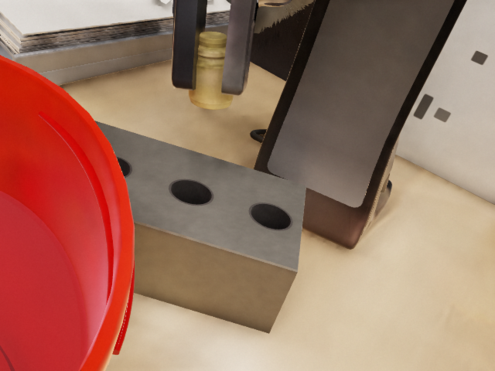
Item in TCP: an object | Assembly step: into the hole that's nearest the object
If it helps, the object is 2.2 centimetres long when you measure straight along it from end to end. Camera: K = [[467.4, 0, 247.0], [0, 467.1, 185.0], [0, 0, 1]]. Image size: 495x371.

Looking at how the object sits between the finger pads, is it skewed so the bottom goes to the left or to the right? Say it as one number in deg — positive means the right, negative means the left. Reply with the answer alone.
+1
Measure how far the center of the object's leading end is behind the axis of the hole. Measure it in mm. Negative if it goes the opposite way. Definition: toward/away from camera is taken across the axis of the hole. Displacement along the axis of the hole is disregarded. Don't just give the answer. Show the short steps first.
Bottom at [210, 102], hole at [191, 192]
Gap along the axis ≈ 35.6 mm
Pushed straight in, it lands at [191, 186]
Its miss has a component of 5.5 px away from the viewer
Scale that way ≈ 1.65 px/mm
Offset = 5.5 / 1.65 = 3.3 mm
So: +3.3
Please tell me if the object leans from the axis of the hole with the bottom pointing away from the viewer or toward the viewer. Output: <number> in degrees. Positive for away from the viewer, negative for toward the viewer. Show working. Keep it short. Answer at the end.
If it were straight, the object would be seen about 63° from end-on
It's seen about 67° from end-on
Its rear end leans 67 - 63 = 4° away from the viewer, so its bottom points toward the viewer
So: -4
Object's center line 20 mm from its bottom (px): [213, 41]
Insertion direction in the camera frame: [-0.25, 0.78, 0.58]
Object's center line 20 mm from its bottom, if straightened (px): [224, 44]
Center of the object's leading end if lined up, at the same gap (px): [210, 107]
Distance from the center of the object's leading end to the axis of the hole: 3.3 mm
